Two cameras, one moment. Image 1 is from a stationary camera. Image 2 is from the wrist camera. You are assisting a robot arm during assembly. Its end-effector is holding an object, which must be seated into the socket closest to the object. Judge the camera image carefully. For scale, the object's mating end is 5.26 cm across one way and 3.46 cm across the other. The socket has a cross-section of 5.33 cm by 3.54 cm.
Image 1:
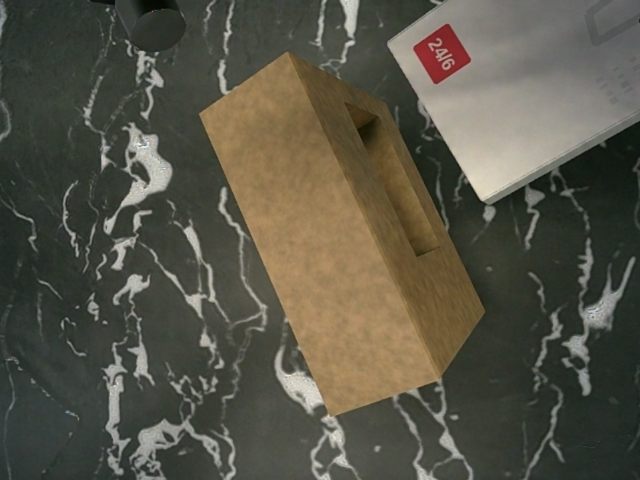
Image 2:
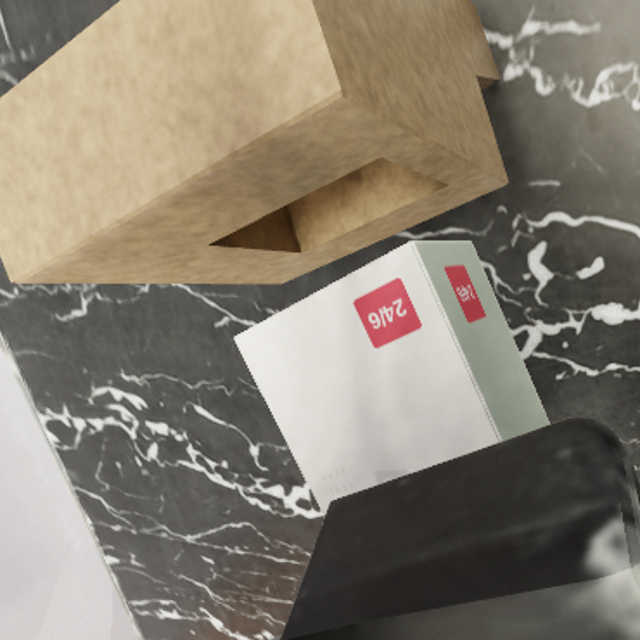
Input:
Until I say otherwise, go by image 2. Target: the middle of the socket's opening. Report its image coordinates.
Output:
(334, 213)
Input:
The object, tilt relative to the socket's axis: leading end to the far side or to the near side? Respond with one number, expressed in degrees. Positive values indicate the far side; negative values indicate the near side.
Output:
-1.4
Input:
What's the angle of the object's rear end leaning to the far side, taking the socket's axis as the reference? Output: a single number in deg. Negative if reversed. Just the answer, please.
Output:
+1.4
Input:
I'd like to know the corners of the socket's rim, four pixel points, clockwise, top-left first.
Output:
(207, 245), (380, 156), (449, 185), (301, 253)
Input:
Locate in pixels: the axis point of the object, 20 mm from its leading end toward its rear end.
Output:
(392, 360)
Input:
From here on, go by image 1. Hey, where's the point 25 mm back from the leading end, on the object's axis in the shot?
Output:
(516, 81)
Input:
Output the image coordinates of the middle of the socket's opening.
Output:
(395, 179)
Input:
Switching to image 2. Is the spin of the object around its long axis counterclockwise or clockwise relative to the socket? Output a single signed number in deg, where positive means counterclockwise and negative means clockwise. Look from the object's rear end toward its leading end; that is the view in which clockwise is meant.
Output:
-0.4
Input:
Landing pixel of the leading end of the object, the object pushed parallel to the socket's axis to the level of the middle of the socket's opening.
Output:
(328, 200)
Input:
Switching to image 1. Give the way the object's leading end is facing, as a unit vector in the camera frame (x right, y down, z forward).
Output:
[-0.81, 0.49, 0.32]
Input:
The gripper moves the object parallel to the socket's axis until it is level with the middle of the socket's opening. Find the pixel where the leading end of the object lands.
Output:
(380, 163)
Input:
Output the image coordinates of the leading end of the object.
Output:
(440, 130)
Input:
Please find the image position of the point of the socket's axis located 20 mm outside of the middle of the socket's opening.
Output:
(450, 150)
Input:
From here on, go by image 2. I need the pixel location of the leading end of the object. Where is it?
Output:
(357, 286)
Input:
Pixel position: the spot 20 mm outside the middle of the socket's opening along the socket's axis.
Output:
(359, 287)
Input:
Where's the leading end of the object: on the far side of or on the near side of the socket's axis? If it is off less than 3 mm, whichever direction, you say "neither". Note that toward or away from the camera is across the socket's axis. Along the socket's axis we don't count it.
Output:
Near side
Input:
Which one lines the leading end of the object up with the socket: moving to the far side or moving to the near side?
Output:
Far side
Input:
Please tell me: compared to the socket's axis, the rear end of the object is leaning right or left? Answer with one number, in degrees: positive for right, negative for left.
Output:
+6.6
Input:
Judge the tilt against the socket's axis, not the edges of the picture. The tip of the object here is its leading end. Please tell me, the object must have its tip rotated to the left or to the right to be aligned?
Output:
To the right.
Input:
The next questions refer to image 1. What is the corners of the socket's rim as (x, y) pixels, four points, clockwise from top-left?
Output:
(343, 100), (378, 116), (441, 247), (416, 257)
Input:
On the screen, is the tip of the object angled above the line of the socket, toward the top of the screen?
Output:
No
